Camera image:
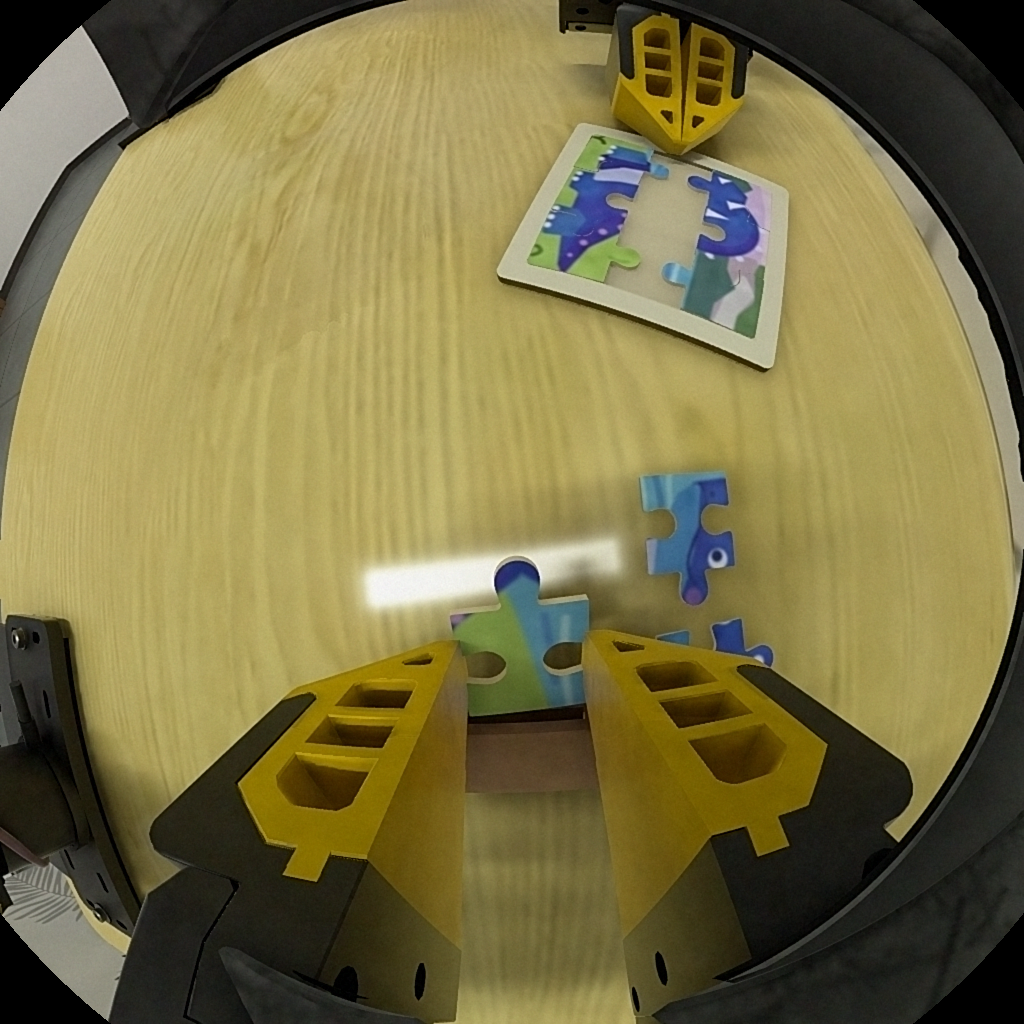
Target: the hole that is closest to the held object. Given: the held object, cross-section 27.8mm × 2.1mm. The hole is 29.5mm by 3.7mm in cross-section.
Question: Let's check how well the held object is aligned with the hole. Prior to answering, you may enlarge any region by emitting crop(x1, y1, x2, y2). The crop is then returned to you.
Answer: crop(370, 530, 640, 800)
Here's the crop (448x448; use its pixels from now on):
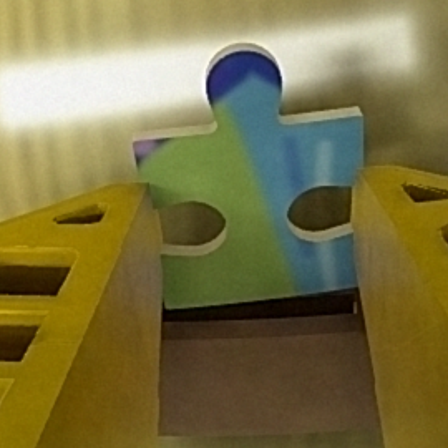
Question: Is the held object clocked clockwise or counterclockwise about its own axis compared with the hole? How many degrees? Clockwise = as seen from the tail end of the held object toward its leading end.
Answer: Counterclockwise, 6 degrees
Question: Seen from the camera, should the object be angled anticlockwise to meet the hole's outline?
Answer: No
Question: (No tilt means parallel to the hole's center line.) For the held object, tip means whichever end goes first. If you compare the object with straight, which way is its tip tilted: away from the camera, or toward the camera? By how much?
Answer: Toward the camera, 5 degrees
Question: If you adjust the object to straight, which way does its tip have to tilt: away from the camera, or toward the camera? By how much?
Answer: Away from the camera, 5 degrees
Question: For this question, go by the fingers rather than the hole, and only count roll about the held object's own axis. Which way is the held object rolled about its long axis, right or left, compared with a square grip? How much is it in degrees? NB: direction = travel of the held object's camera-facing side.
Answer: Right, 3 degrees
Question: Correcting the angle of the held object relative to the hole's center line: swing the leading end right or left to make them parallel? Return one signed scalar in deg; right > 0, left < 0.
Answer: 1
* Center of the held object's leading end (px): (263, 294)
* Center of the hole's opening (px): (253, 309)
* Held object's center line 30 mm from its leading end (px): (246, 119)
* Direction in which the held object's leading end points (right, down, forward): [0.09, 0.93, 0.35]
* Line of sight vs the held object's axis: 44 degrees
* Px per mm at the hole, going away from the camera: 5.3
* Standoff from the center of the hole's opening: 3.3 mm
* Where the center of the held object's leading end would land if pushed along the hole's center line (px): (265, 308)
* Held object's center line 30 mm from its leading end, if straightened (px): (245, 133)
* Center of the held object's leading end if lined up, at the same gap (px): (251, 295)
